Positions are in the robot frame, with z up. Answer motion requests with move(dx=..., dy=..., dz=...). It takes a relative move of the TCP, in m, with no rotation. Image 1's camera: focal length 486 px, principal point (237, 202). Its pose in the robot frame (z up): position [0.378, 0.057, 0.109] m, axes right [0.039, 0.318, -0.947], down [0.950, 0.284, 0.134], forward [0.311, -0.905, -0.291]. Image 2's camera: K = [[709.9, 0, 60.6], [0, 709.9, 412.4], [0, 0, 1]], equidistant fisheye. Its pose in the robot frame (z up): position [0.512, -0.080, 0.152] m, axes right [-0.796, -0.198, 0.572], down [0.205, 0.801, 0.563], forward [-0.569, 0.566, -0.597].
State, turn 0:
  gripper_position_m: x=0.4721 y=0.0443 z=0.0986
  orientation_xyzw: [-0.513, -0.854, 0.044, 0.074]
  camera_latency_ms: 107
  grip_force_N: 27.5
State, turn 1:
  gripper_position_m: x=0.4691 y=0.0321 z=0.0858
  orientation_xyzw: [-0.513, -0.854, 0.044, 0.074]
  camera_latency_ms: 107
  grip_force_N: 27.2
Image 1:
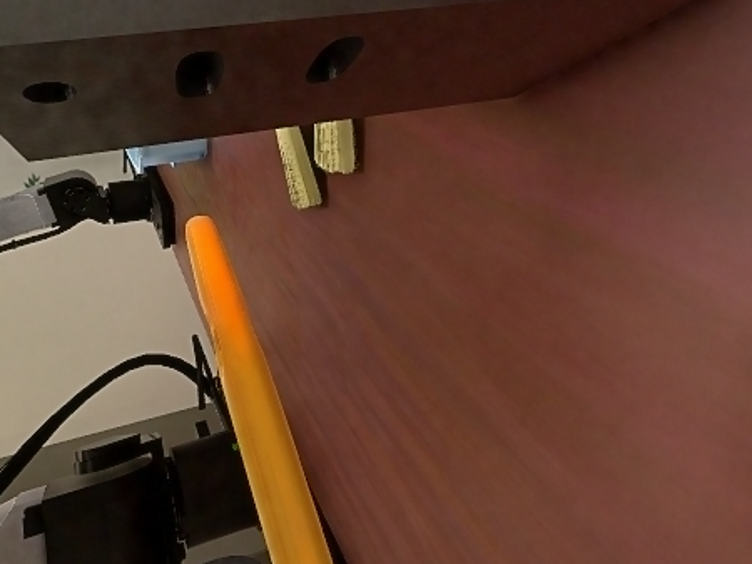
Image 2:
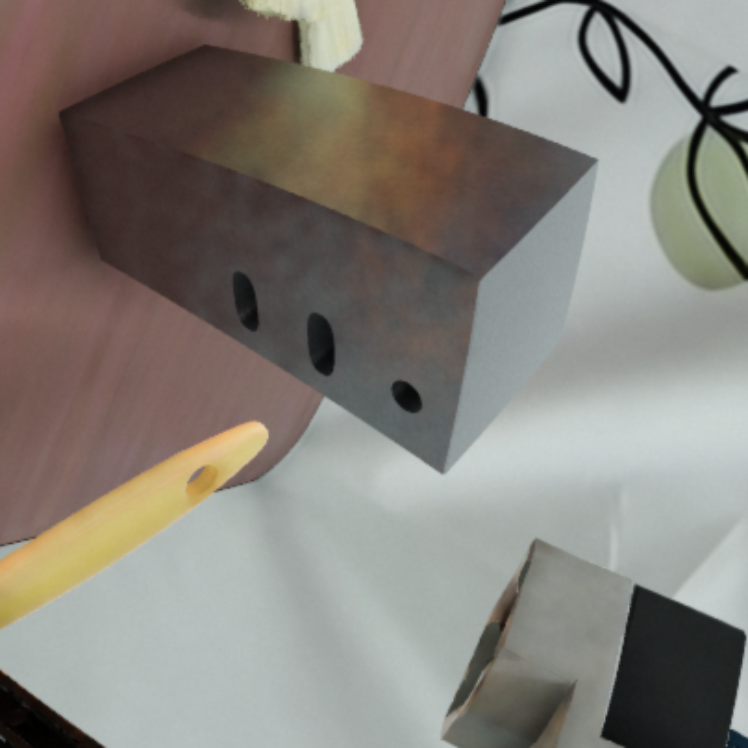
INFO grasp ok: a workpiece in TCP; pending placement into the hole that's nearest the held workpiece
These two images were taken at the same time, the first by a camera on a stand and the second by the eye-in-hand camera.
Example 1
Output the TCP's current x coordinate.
0.4691 m
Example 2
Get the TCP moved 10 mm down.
move(dx=0.0000, dy=0.0000, dz=-0.0100)
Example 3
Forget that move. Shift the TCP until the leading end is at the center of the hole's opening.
move(dx=-0.0186, dy=-0.0136, dz=-0.0052)
